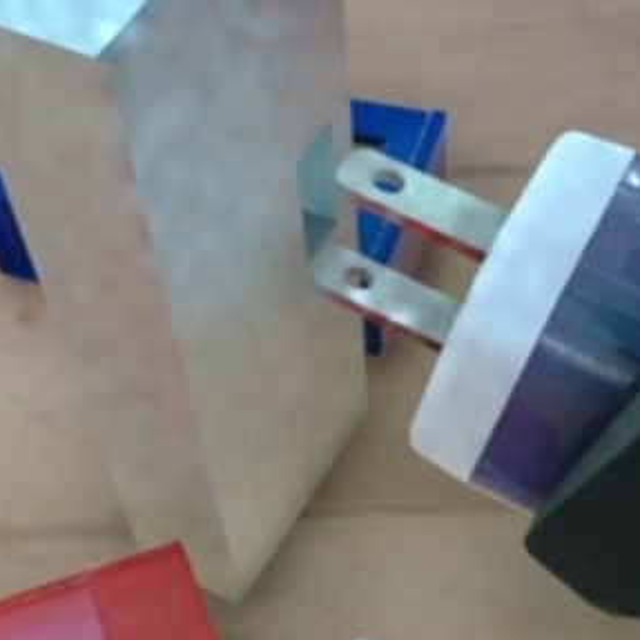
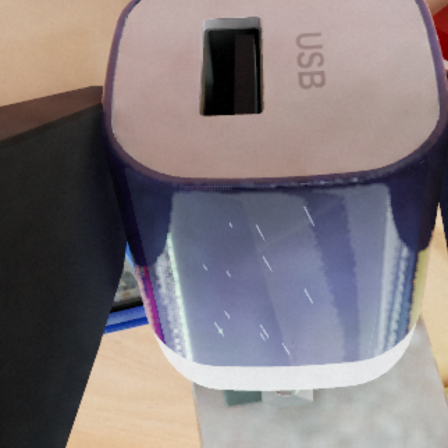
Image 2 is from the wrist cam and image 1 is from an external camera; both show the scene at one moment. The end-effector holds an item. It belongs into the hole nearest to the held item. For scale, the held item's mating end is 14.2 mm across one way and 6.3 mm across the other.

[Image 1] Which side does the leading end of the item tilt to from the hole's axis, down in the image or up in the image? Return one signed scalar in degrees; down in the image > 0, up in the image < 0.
-5

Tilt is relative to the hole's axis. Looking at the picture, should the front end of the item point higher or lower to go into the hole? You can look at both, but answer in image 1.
lower

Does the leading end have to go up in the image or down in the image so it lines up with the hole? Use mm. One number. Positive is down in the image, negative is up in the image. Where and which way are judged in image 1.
-1.8

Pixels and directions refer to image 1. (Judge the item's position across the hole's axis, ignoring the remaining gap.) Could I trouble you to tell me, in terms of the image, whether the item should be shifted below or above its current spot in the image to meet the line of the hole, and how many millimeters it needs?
Above, 1.8 mm

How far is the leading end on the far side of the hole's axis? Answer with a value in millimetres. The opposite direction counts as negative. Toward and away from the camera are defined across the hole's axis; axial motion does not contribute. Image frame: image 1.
-6.1

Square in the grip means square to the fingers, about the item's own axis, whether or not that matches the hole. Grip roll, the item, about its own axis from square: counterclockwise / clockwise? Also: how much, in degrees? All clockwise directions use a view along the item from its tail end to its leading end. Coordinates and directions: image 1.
0°

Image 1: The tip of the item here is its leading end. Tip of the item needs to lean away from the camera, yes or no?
Yes

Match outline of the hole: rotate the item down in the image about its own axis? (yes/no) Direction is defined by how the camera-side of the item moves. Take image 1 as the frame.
yes
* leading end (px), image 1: (328, 216)
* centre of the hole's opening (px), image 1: (319, 194)
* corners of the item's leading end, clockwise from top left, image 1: (356, 142), (326, 250), (301, 286), (329, 178)
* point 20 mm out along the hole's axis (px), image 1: (498, 257)
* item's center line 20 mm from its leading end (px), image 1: (515, 305)
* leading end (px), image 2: (286, 358)
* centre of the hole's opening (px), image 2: (241, 350)
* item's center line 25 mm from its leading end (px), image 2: (280, 241)
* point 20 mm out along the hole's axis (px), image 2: (244, 291)
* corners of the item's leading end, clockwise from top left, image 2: (262, 313), (307, 312), (312, 406), (263, 408)
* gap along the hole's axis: 4.2 mm
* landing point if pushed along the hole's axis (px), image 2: (284, 369)
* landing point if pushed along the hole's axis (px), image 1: (290, 203)

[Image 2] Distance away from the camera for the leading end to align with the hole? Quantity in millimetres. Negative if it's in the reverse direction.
1.9

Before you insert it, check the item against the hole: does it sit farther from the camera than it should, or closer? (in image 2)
Closer
